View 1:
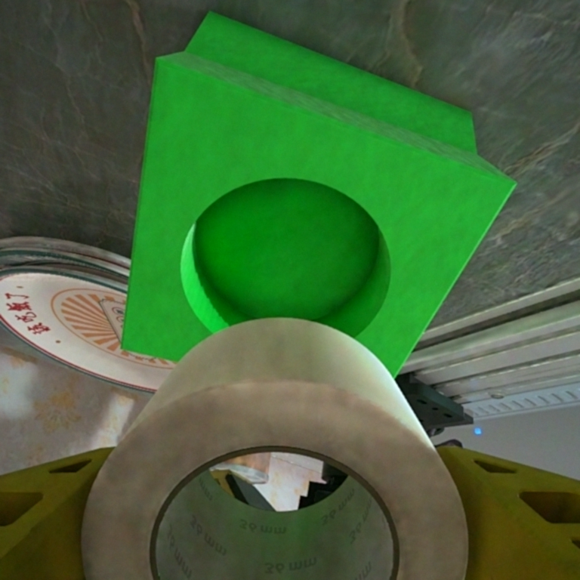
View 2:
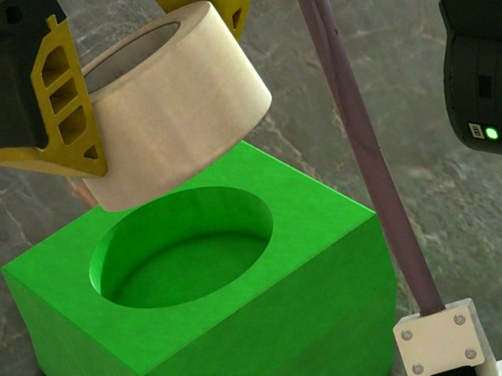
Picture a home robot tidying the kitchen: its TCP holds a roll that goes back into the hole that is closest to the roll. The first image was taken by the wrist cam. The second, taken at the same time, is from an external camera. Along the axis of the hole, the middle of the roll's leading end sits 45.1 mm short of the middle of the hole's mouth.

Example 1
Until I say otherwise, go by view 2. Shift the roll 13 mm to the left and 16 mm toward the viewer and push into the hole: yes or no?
No. That move goes the wrong way. Tilt the roll's back end 13° to the right and 17° toward the viewer, pivoting on its leading end. Move the roll 13 mm to the left and 16 mm away from the viewer. Then push it straight in.
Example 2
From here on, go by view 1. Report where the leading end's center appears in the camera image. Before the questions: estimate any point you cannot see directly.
[280, 441]
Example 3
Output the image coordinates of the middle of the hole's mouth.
[285, 280]
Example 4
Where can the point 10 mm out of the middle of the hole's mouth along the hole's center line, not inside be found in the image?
[285, 298]
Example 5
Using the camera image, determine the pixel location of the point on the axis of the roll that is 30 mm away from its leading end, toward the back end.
[275, 530]
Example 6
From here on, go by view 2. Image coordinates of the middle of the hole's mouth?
[180, 244]
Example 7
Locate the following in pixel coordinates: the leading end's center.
[186, 150]
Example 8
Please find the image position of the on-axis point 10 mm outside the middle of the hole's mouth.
[172, 222]
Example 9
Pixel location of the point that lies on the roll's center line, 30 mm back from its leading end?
[135, 76]
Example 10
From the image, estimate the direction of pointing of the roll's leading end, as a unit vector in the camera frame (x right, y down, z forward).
[0.53, 0.80, 0.28]
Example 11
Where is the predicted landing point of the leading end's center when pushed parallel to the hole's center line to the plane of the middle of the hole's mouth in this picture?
[225, 256]
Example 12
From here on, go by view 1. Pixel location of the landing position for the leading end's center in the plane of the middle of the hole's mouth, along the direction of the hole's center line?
[284, 332]
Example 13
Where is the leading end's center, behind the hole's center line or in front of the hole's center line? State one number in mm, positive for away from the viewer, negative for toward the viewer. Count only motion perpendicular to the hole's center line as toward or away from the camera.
21
